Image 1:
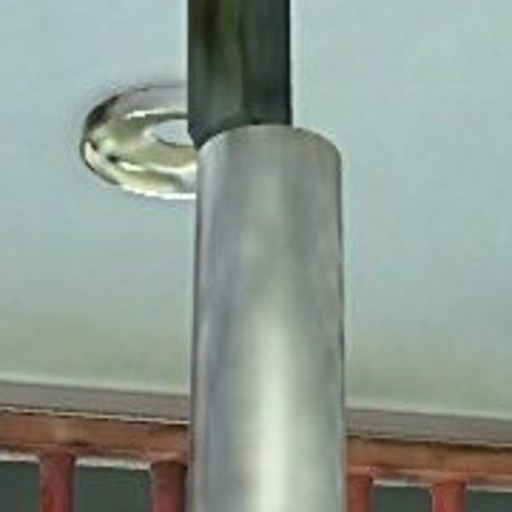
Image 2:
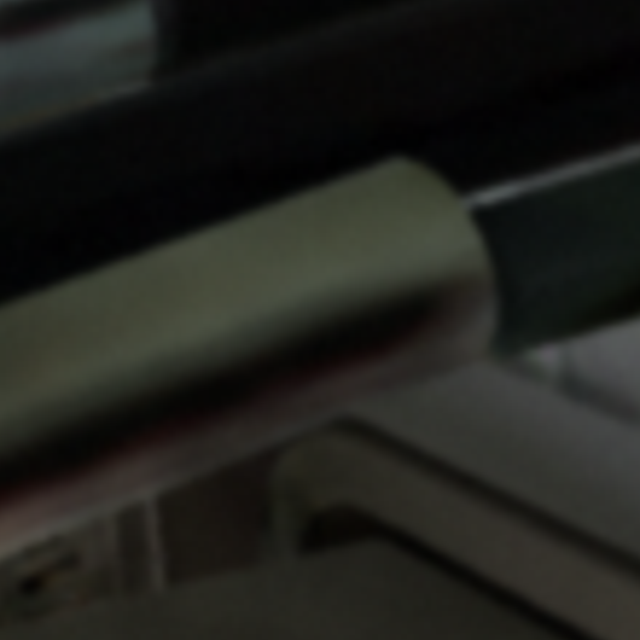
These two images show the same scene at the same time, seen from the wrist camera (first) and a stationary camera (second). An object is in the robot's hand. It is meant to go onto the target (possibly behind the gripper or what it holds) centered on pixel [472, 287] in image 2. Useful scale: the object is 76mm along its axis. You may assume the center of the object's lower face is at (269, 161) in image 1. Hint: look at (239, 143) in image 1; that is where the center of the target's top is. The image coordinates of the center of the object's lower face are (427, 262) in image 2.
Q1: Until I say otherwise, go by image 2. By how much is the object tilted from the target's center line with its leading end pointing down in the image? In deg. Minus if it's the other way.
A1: -5
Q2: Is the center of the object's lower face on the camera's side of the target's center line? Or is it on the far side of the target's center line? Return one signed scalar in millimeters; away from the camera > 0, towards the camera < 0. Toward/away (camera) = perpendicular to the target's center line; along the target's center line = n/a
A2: +2
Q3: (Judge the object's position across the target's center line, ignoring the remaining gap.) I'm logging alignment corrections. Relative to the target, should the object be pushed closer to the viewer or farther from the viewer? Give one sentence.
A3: It should be pushed closer to the viewer.
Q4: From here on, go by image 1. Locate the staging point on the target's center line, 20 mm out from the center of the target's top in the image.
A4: (233, 369)
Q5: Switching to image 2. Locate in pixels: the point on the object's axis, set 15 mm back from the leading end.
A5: (206, 349)
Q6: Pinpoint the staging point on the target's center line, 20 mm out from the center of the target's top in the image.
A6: (165, 378)
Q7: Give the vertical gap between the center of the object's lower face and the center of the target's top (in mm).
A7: 1
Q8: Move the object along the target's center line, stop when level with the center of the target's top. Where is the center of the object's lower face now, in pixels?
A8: (439, 258)
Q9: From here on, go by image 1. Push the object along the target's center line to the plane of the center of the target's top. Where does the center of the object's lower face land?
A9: (269, 152)
